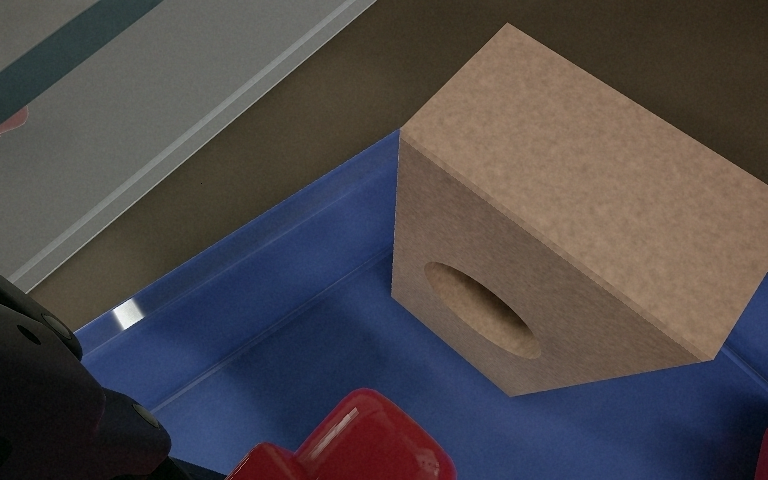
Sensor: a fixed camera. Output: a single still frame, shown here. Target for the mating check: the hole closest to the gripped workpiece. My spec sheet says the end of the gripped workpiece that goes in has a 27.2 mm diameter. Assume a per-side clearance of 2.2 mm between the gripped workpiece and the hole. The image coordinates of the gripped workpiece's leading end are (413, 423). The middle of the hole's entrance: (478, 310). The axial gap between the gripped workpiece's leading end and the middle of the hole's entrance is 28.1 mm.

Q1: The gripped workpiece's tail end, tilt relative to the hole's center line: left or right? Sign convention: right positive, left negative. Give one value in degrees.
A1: 0
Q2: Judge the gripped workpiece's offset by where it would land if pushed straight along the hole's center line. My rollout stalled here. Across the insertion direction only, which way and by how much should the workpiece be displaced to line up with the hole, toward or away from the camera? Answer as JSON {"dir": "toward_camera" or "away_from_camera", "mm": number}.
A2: {"dir": "away_from_camera", "mm": 6.6}
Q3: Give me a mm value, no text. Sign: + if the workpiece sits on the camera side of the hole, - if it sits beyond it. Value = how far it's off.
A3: 6.6
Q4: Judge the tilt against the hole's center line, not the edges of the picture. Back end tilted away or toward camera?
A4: toward
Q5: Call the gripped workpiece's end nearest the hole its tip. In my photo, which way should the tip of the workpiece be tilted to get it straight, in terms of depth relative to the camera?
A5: Toward the camera
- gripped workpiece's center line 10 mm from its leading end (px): (379, 465)
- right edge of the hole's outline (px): (537, 357)
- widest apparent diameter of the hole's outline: 146 px
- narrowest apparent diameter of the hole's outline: 40 px
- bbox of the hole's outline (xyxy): [423, 261, 540, 358]
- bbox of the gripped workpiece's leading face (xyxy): [368, 381, 462, 466]
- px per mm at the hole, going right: 4.6
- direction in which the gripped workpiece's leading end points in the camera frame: [0.65, -0.70, 0.29]
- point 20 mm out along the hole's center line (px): (422, 380)
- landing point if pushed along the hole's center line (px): (498, 315)
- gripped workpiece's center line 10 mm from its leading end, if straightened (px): (379, 465)
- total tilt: 2 degrees
